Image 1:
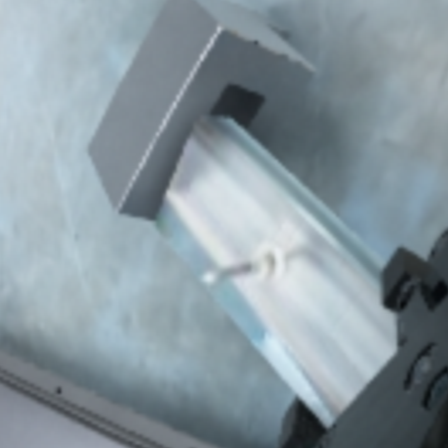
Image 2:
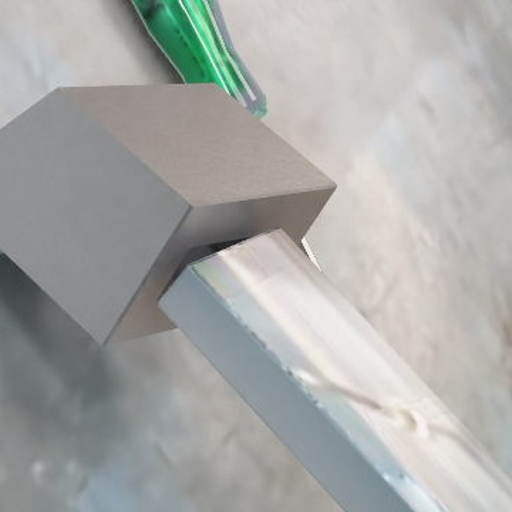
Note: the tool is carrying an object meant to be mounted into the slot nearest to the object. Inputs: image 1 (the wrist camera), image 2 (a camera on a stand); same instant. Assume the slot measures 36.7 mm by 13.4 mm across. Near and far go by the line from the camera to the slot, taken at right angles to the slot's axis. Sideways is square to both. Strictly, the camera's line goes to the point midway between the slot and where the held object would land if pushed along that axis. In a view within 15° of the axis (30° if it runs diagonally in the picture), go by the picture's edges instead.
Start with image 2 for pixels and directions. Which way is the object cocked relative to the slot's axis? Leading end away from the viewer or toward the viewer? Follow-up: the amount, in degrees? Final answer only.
6° toward

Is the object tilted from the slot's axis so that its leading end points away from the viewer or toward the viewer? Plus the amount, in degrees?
6° toward

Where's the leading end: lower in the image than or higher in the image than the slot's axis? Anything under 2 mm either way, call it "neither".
neither

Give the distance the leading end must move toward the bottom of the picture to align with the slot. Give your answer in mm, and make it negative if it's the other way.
0

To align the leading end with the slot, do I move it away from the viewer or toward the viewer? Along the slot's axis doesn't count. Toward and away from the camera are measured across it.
away

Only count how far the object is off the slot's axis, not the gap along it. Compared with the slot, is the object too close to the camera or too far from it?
Too close

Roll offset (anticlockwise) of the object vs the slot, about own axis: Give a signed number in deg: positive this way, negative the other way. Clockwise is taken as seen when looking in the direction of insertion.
6

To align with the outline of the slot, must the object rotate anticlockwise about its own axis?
no

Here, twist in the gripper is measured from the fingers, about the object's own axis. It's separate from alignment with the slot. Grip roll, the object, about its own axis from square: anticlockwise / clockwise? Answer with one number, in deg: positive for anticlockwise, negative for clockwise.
6

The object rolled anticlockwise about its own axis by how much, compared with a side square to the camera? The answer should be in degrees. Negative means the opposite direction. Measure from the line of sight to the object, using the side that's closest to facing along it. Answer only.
31

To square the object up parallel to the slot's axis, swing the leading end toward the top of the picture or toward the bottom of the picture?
down
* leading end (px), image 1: (190, 171)
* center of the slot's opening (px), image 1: (213, 145)
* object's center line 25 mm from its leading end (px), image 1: (236, 220)
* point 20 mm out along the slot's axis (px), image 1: (241, 184)
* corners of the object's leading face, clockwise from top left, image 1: (198, 111), (232, 118), (184, 224), (150, 223)
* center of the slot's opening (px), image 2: (221, 265)
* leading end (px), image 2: (217, 261)
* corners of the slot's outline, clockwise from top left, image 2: (190, 247), (283, 231), (250, 281), (155, 302)
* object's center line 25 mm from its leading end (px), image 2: (304, 356)
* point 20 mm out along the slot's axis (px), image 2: (294, 330)
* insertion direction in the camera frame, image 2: [-0.68, -0.61, 0.42]
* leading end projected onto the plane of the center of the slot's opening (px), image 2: (209, 254)
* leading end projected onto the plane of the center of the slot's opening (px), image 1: (188, 167)
